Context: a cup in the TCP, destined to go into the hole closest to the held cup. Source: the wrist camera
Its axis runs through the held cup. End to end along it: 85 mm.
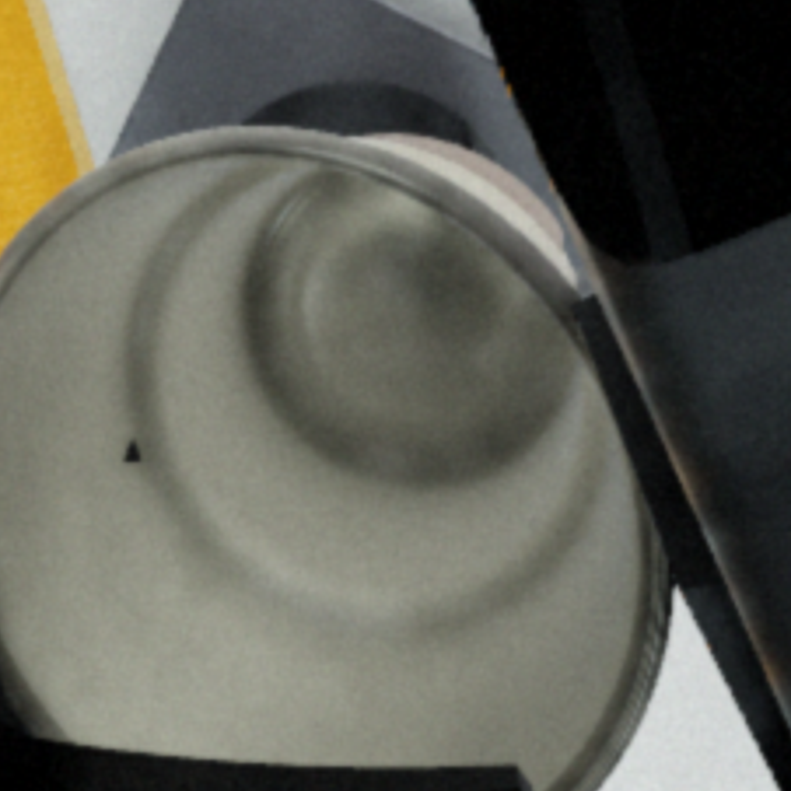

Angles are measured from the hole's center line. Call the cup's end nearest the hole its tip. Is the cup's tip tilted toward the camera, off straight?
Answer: No.
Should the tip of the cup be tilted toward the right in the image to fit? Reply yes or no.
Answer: no
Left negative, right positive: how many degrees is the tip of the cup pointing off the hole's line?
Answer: 14°
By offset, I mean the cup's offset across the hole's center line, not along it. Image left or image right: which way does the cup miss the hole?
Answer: Image right
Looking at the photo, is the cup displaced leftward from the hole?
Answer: No
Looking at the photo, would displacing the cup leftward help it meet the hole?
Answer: Yes
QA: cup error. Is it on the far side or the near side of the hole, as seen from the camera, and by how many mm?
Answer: Far side, 7.1 mm
